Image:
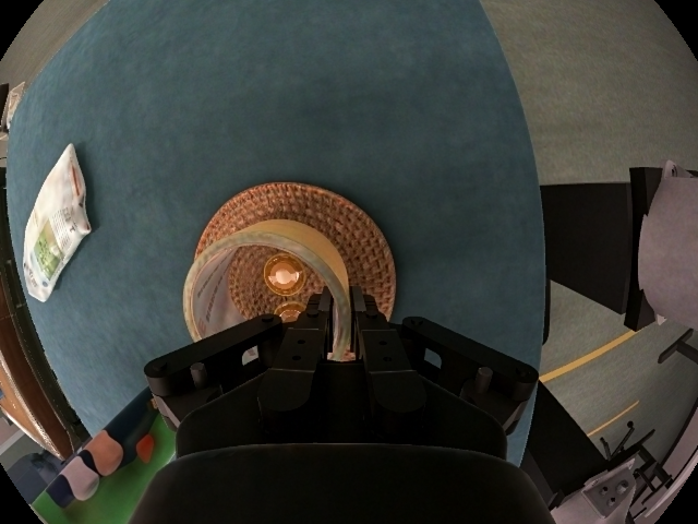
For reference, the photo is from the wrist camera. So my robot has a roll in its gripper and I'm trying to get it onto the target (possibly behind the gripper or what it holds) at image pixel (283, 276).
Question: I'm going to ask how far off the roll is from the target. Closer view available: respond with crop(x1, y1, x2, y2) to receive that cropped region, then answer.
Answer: crop(170, 160, 380, 370)
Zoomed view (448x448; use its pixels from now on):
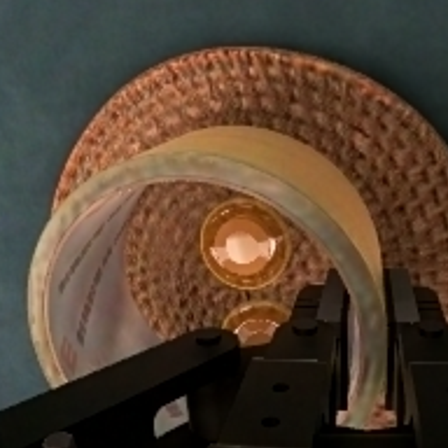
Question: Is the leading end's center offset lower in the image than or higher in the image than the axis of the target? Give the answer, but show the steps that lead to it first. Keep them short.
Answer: Leading end at [238, 268], target at [241, 247]
Gap along the axis ≈ 5.0 mm
Pushed straight on, it lands at [242, 264]
Its miss has a component of 17.2 px toward the bottom of the picture
Scale that way ≈ 3.03 px/mm
Offset = 17.2 / 3.03 = 5.7 mm
Final answer: Lower
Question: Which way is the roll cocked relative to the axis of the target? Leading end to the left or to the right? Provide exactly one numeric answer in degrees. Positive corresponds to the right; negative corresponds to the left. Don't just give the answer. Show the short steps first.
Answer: Leading end at [238, 268]
30 mm back along its center line: [216, 306]
If it were straight, that would be at [207, 301]
The difference has a component of 8.1 px to the right
At about 3.52 px/mm, that's 8.1 / 3.52 = 2.3 mm
Its back end leans asin(2.3 / 30) = 4° that way, so its leading end points to the left
Final answer: -4
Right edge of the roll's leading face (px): [381, 268]
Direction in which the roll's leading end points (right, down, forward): [-0.03, -0.26, 0.97]
